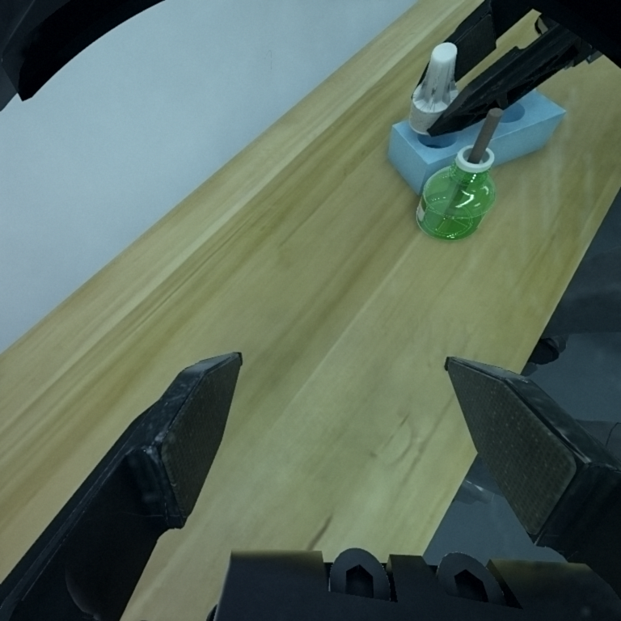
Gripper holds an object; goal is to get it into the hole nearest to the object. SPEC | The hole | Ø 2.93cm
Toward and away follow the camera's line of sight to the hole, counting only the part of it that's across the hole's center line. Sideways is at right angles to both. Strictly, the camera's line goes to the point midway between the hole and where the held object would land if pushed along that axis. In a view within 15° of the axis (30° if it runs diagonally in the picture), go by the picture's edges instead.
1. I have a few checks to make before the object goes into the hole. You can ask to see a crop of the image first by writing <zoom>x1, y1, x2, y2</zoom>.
<zoom>330, 10, 510, 190</zoom>
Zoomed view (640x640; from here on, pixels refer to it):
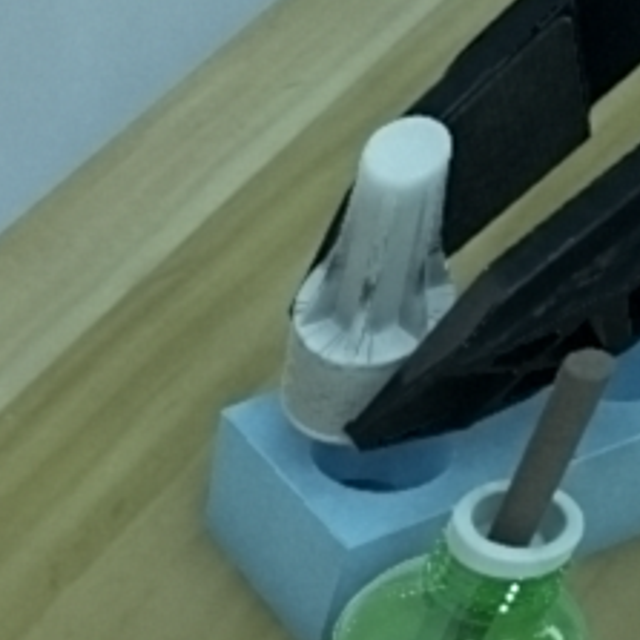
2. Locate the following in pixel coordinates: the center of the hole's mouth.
(381, 447)
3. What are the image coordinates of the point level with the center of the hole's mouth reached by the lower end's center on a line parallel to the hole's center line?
(337, 452)
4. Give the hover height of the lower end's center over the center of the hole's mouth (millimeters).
13.8 mm
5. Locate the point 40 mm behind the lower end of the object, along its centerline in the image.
(403, 164)
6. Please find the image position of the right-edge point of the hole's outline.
(455, 454)
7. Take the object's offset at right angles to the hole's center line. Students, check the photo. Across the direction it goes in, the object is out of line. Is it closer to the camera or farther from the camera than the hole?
Closer
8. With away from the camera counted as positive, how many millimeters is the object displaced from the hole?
-3.2 mm
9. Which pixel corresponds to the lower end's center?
(355, 384)
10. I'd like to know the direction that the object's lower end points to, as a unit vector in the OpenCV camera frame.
[0.23, 0.21, 0.95]
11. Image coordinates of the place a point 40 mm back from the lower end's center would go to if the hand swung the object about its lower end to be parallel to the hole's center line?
(424, 124)
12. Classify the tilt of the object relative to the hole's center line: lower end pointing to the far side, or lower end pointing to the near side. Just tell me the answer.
far side
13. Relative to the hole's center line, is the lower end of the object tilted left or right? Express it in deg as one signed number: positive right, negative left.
+2.0
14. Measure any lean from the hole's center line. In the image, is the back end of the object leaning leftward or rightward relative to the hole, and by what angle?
Leftward, 2.0°
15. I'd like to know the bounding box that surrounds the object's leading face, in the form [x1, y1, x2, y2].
[280, 324, 432, 445]
